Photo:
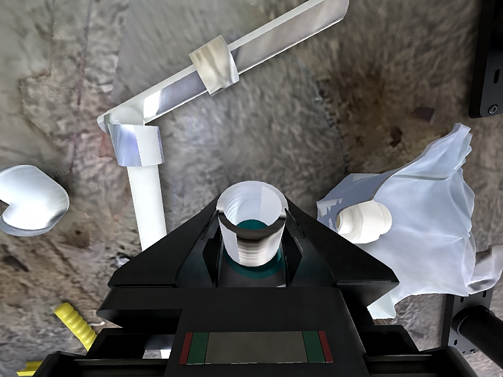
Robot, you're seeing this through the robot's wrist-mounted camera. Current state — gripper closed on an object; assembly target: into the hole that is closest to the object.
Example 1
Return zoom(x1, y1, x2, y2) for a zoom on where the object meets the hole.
zoom(200, 190, 320, 310)
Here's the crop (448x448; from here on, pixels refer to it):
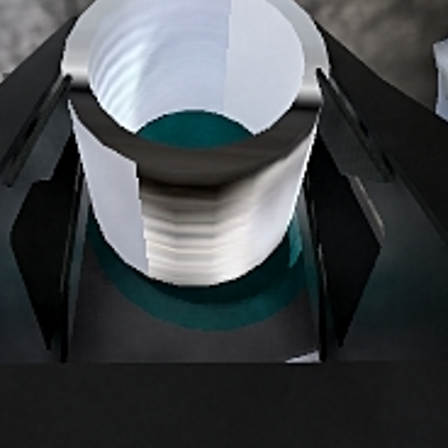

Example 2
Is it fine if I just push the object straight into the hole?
Not yet. Tilt the object's tail end 3 degrees right, pivoting on its leading end. Shift the object 3.6 mm right. Then guide it straight in.
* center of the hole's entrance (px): (207, 194)
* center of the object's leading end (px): (193, 179)
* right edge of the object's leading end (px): (295, 193)
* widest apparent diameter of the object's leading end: 204 px
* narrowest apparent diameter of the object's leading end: 189 px
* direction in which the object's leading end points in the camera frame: [-0.01, 0.72, 0.69]
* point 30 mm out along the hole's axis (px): (220, 119)
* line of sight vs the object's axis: 28 degrees
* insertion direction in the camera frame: [-0.06, 0.72, 0.70]
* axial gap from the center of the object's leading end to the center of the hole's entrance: 6.6 mm
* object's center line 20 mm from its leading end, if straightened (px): (200, 128)
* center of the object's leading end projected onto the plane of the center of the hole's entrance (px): (192, 193)
